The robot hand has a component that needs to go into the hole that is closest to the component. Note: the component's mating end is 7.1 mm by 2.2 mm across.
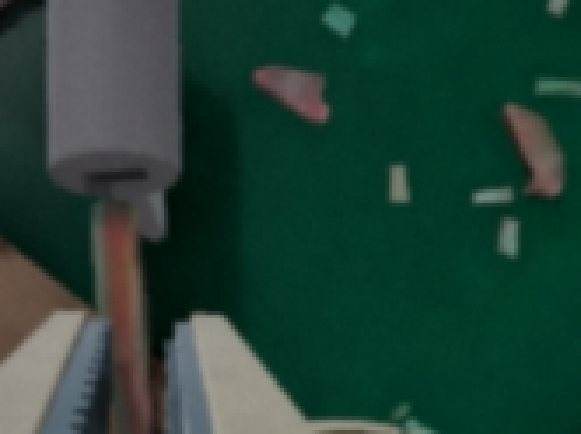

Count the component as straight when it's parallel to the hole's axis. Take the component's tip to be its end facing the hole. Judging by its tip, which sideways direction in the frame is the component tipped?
Left

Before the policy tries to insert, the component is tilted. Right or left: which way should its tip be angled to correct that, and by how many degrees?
Right, 6 degrees

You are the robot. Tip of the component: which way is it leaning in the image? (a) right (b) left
b
